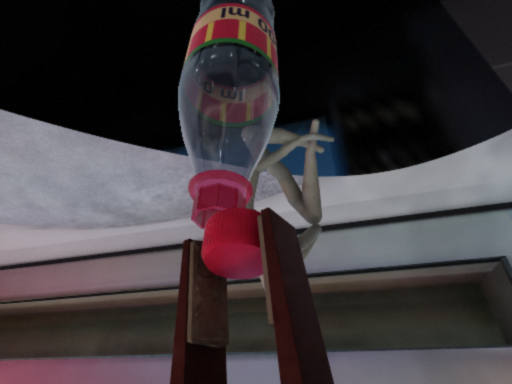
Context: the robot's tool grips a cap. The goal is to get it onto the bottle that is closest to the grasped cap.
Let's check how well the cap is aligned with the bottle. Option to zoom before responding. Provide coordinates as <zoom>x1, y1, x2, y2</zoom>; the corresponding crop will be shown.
<zoom>140, 130, 320, 310</zoom>
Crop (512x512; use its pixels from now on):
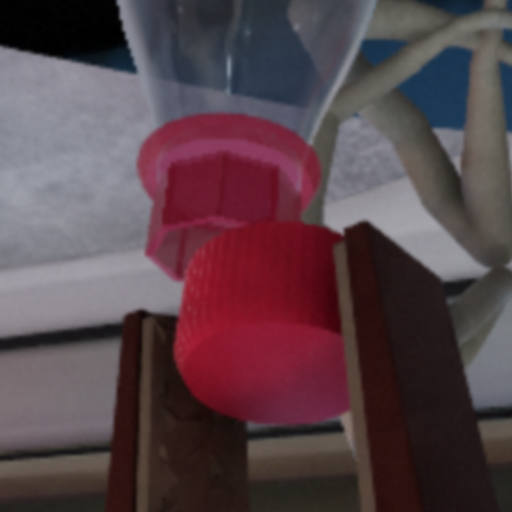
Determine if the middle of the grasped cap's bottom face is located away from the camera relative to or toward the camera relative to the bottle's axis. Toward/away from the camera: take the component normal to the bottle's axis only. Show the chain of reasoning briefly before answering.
Leading end at (284, 286), bottle at (222, 256)
Gap along the axis ≈ 7.6 mm
Pushed straight on, it lands at (286, 243)
Its miss has a component of 17.2 px toward the camera
Scale that way ≈ 3.08 px/mm
Offset = 17.2 / 3.08 = 5.6 mm
Answer: Toward
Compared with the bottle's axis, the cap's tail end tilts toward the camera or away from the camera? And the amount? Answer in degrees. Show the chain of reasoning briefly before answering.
Leading end at (284, 286)
10 mm back along its center line: (281, 341)
If it were straight, that would be at (281, 347)
The difference has a component of 4.7 px toward the camera
At about 2.79 px/mm, that's 4.7 / 2.79 = 1.7 mm
Its tail end leans asin(1.7 / 10) = 10° that way, so its leading end points away from the camera
Answer: Toward, 10°
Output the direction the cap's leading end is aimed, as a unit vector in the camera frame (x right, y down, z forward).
[0.00, -0.71, 0.70]
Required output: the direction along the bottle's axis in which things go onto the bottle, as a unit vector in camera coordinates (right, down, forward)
[0.01, -0.82, 0.57]
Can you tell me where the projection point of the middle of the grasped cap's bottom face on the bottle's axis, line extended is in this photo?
(218, 298)
